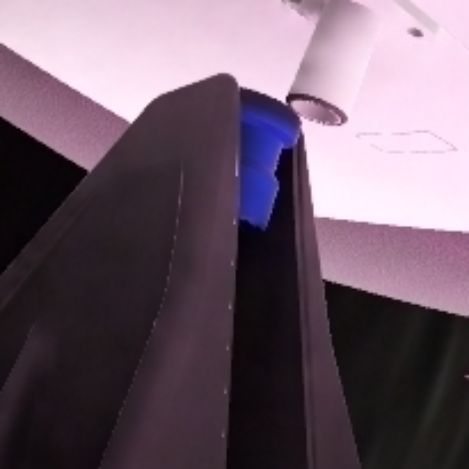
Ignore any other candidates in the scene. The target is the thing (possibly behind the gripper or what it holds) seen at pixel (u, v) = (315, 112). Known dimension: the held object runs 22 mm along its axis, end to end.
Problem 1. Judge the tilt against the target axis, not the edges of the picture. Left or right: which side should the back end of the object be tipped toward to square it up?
Left
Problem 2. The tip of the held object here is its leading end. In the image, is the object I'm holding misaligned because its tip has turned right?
No
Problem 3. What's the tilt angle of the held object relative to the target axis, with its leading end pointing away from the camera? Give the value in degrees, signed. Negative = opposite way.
1
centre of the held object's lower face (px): (250, 106)
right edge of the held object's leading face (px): (302, 122)
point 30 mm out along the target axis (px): (223, 334)
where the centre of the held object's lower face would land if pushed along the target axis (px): (258, 88)
